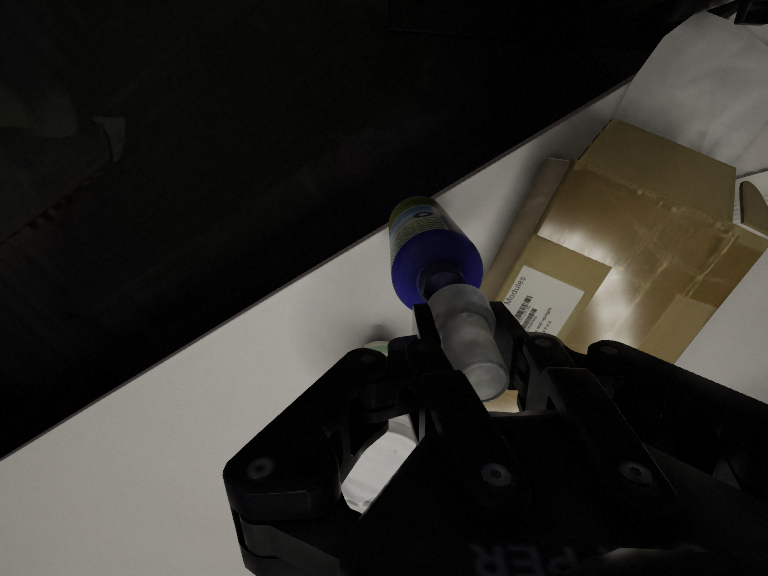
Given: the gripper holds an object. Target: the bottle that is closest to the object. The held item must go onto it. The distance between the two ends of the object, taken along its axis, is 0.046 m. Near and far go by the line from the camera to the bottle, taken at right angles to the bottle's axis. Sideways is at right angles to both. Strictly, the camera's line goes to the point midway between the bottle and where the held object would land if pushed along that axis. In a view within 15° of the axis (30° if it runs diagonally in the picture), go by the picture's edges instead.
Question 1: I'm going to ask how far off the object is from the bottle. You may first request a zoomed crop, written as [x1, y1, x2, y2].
[380, 250, 550, 420]
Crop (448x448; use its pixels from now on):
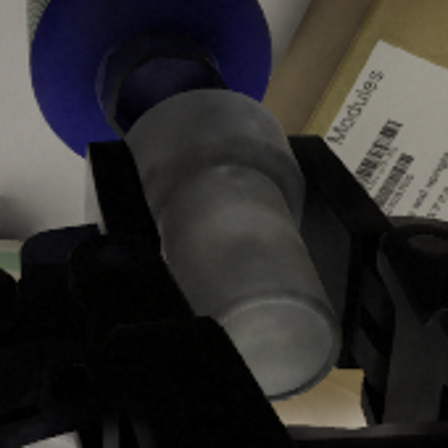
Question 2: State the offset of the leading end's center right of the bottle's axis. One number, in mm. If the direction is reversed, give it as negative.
1.6
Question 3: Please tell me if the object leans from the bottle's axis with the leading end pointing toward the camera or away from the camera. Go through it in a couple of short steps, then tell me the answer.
If it were straight, the object would be seen about 28° from end-on
It's seen about 34° from end-on
Its tail end leans 34 - 28 = 6° away from the camera, so its leading end points toward the camera
So: Toward
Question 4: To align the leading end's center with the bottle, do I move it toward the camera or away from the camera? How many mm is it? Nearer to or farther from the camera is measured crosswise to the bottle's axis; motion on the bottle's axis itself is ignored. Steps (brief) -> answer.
Leading end at (201, 163), bottle at (167, 106)
Gap along the axis ≈ 21.0 mm
Pushed straight on, it lands at (180, 115)
Its miss has a component of 12.8 px away from the camera
Scale that way ≈ 4.85 px/mm
Offset = 12.8 / 4.85 = 2.6 mm
So: 2.6 mm toward
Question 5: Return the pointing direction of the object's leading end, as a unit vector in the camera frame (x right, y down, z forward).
[-0.02, -0.48, 0.88]
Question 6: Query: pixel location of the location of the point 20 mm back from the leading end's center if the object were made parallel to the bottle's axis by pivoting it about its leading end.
(226, 220)
